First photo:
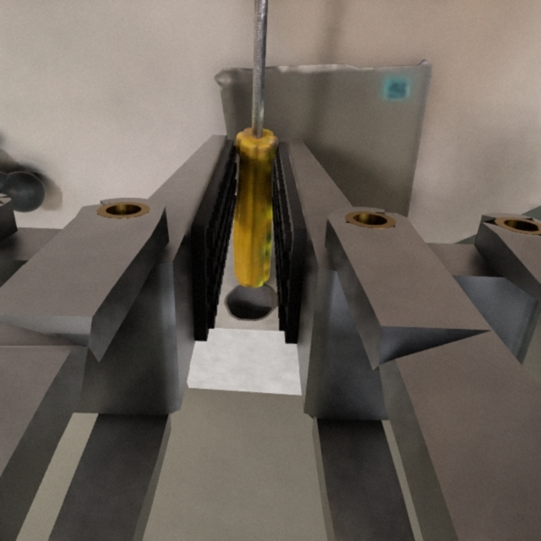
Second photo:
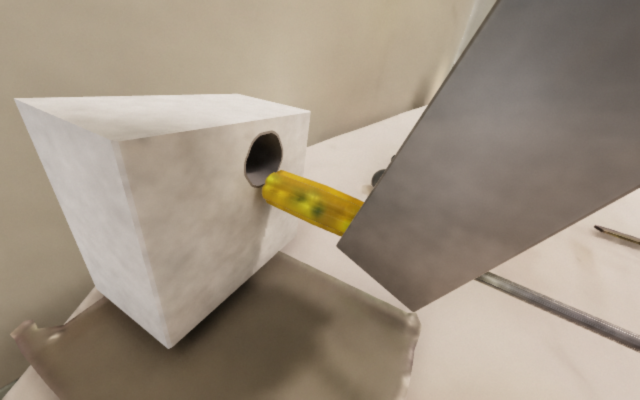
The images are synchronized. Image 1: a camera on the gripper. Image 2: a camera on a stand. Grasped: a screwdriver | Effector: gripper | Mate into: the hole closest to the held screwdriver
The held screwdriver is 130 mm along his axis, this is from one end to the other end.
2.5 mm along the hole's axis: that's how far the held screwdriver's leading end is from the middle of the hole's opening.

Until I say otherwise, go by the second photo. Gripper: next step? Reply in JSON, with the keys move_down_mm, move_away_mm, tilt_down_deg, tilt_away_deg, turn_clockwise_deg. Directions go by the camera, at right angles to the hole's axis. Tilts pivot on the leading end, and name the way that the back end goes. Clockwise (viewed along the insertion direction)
{"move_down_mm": -7.1, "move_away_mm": -5.0, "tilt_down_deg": -1, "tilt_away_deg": 8, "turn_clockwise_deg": 0}
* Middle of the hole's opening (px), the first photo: x=251, y=300
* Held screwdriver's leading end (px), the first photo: x=251, y=278
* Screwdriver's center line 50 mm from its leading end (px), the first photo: x=255, y=160
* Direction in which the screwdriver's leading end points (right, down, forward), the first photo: [-0.05, 0.69, 0.72]
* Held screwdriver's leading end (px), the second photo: x=272, y=186
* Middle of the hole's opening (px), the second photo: x=265, y=161
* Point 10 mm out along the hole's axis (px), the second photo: x=291, y=170
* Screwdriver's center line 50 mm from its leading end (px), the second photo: x=420, y=249
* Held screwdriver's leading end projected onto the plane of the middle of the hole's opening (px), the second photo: x=266, y=184
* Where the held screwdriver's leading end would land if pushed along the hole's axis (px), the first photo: x=252, y=283
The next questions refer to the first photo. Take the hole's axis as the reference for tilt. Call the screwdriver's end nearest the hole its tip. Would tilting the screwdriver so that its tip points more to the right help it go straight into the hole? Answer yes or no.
yes
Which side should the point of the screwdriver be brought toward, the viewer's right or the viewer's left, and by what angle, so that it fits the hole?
The viewer's right, 6°
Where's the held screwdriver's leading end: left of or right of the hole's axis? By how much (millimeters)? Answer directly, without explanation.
Right, 1.2 mm
